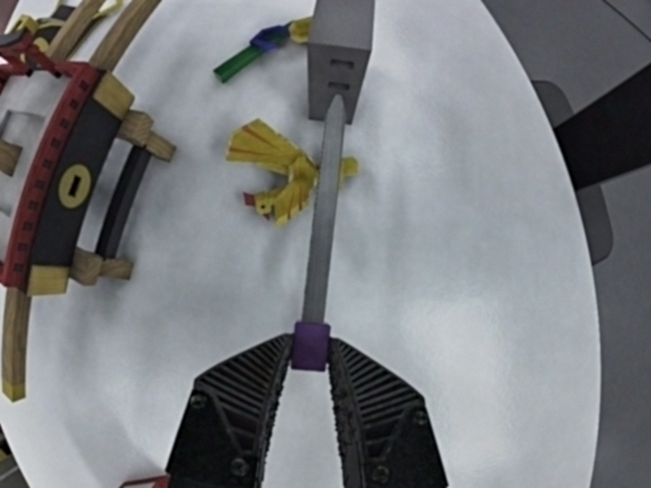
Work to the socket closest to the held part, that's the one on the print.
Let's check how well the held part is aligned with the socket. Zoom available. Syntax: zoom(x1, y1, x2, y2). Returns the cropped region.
zoom(290, 50, 400, 160)
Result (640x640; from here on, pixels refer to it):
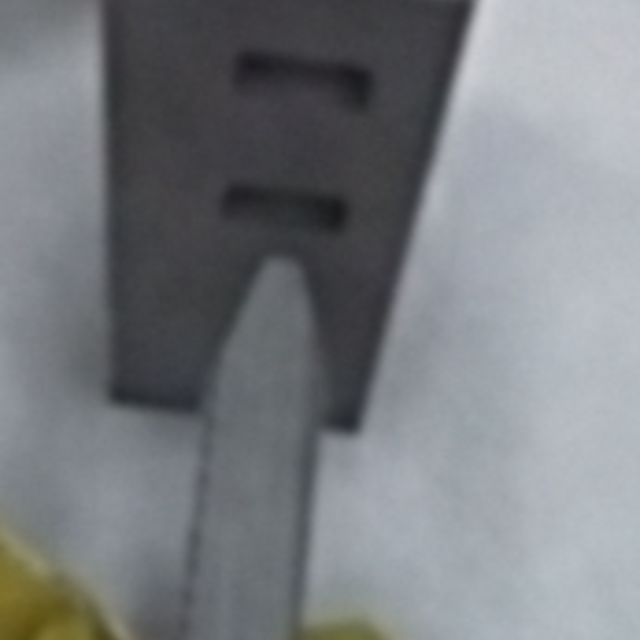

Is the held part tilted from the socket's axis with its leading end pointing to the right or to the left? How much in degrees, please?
0 deg

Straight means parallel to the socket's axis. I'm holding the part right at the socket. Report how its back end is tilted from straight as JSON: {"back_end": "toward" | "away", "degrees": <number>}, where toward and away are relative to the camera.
{"back_end": "toward", "degrees": 3}

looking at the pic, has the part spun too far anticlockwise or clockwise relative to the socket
clockwise

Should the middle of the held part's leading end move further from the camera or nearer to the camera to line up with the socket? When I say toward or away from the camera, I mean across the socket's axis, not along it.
Nearer

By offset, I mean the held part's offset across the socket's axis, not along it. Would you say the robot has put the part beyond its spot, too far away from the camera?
Yes

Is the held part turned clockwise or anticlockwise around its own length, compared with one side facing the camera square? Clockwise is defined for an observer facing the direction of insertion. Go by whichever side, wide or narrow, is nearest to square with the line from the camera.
Clockwise

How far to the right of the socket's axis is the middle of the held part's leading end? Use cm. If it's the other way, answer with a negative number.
0.0

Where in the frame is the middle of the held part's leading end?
(279, 268)

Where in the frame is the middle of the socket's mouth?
(284, 208)

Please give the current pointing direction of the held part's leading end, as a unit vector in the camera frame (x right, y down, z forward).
[0.11, -0.98, 0.13]

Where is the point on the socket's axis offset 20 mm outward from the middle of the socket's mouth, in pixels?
(260, 396)

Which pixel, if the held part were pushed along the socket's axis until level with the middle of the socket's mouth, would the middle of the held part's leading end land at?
(284, 232)
